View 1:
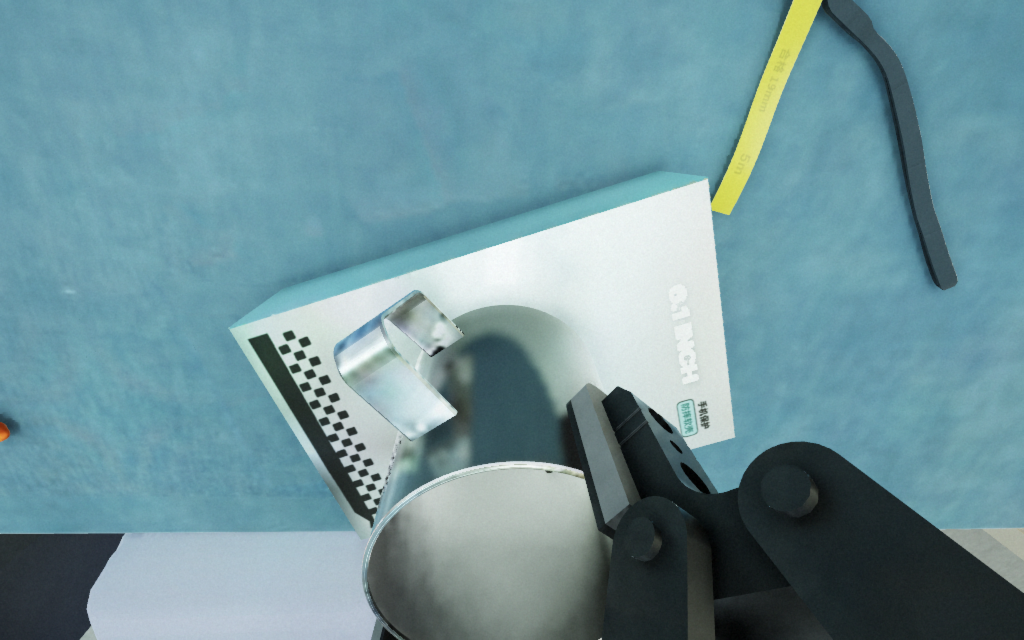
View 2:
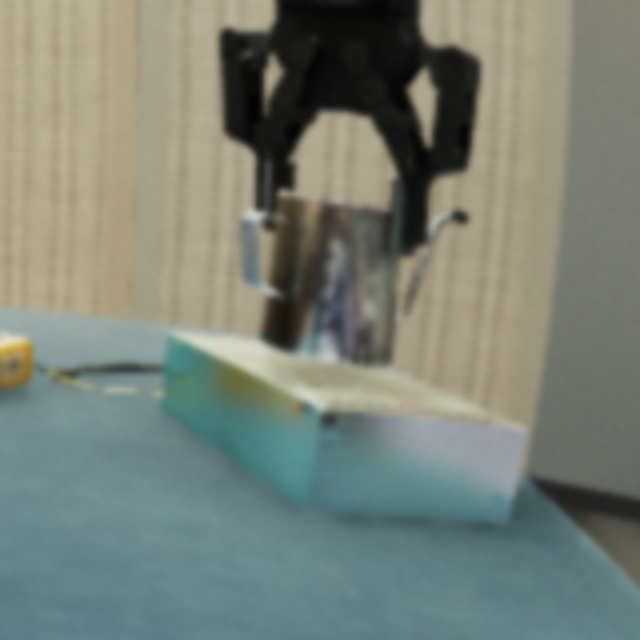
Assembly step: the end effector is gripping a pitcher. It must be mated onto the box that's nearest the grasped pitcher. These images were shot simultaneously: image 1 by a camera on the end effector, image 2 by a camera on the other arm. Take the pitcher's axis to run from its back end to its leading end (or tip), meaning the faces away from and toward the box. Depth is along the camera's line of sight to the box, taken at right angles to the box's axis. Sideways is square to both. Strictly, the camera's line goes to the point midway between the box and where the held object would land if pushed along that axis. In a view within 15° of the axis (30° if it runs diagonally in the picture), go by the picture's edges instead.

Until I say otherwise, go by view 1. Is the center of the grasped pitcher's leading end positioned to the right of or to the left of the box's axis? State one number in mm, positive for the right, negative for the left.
0
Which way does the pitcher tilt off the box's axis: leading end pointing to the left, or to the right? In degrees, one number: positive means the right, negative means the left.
1
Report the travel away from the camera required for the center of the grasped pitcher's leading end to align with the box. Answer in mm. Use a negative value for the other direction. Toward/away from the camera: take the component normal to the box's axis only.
7
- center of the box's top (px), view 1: (506, 388)
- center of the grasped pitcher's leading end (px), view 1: (505, 387)
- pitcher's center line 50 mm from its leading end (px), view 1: (510, 482)
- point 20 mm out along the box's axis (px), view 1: (509, 417)
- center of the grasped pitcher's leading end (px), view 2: (325, 353)
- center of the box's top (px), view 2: (335, 373)
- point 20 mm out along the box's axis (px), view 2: (339, 335)
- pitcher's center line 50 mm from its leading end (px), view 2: (336, 256)
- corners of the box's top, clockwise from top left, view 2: (167, 332), (344, 348), (529, 430), (322, 409)
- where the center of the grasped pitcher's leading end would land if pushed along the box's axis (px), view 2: (323, 371)
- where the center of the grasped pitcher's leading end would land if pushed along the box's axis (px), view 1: (504, 374)
